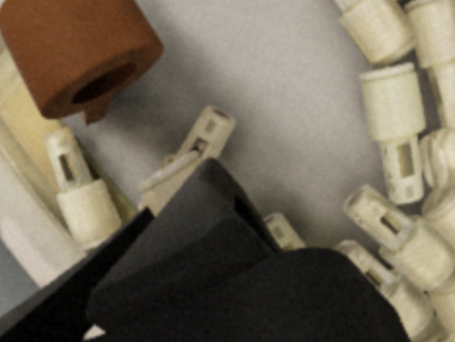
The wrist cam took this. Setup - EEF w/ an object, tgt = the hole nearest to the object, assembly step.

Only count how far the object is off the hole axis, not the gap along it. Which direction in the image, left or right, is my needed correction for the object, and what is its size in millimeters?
Left, 2.3 mm
